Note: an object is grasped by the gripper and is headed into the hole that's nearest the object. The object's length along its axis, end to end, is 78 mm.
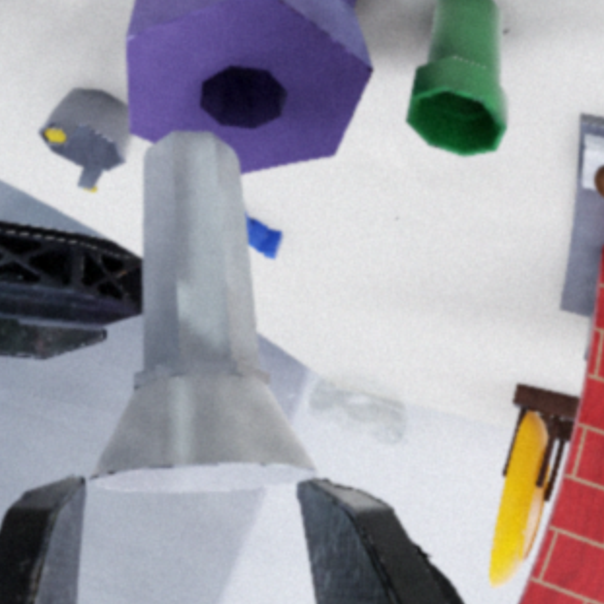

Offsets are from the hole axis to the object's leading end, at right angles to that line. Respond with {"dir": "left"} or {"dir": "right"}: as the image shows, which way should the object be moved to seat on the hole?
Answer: {"dir": "right"}
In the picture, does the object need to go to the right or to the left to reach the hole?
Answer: It needs to go to the right.
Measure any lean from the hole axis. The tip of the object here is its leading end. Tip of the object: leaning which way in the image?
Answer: Left
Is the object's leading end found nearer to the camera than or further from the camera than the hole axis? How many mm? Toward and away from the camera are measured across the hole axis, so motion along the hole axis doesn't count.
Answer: 2.5 mm nearer
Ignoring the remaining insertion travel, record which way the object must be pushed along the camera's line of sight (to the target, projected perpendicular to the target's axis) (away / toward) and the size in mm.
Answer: Away, 2.5 mm
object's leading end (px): (189, 159)
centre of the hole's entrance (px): (243, 98)
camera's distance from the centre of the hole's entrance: 15.3 cm
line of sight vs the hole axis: 40°
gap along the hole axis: 27.8 mm
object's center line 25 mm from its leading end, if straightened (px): (184, 239)
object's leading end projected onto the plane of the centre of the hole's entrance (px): (194, 90)
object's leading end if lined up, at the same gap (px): (244, 167)
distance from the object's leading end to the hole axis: 13.8 mm
